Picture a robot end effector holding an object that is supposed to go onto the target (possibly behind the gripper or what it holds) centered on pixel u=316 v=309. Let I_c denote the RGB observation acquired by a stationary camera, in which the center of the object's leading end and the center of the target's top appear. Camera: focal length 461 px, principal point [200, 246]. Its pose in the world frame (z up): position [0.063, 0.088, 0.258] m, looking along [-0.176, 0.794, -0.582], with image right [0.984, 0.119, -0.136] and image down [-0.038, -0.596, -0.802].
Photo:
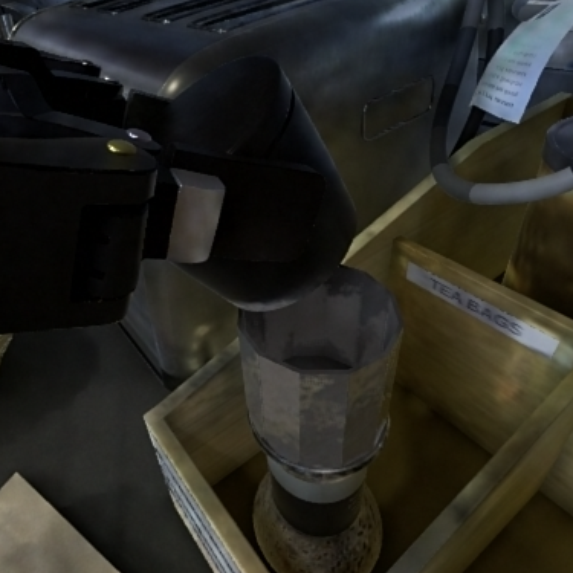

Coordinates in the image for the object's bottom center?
[284, 245]

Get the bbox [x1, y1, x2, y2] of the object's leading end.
[221, 186, 359, 313]

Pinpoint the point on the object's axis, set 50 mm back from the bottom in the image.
[186, 135]

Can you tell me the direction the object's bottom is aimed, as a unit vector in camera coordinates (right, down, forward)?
[0.62, 0.59, 0.52]

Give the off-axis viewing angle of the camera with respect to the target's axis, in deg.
46 degrees

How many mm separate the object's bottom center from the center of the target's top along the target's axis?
13 mm

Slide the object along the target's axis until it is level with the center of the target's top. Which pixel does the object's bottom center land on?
[285, 275]

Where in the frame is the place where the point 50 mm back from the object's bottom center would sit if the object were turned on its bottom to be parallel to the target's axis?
[278, 91]

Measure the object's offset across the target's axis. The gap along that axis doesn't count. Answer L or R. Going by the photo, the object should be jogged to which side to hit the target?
R

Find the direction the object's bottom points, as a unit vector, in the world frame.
[0.49, 0.14, -0.86]

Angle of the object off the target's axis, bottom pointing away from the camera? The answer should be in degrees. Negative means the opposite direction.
10

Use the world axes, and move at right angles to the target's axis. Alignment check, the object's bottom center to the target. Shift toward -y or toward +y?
-y

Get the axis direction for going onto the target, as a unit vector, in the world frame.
[0.00, 0.00, -1.00]

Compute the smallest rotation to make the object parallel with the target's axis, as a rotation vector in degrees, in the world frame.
[-8, 30, 0]

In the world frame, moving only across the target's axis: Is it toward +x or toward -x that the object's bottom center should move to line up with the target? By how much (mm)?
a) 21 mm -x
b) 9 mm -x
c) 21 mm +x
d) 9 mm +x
d

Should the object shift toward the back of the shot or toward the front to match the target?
Toward the front

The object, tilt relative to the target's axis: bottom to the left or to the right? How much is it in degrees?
Right, 29 degrees

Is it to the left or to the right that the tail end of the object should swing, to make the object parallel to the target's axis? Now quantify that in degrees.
Right, 29 degrees
